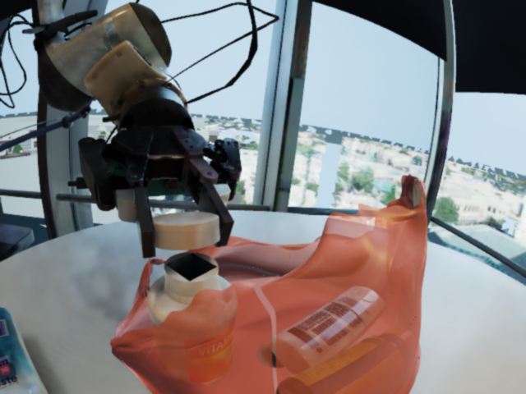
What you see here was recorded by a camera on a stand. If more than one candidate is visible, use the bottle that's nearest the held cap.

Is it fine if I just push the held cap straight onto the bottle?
Not yet. Tilt the held cap's back end 4.6 degrees to the right and 11.9 degrees toward the viewer, pivoting on its lower end. Move the held cap 3.1 mm to the right and 6.3 mm toward the viewer. Then guide it straight on.
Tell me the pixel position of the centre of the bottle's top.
(191, 265)
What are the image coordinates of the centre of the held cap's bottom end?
(185, 239)
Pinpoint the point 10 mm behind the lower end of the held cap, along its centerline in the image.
(184, 222)
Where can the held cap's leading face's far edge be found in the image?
(186, 231)
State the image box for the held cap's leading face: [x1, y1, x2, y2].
[151, 231, 219, 250]
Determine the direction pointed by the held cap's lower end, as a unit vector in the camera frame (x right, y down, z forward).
[0.02, 1.00, 0.10]
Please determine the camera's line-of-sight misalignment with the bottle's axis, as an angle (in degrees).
57.0 degrees
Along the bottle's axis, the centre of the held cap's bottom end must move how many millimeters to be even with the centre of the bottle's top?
13.3 mm
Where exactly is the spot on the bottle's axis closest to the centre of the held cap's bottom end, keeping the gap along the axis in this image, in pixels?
(191, 245)
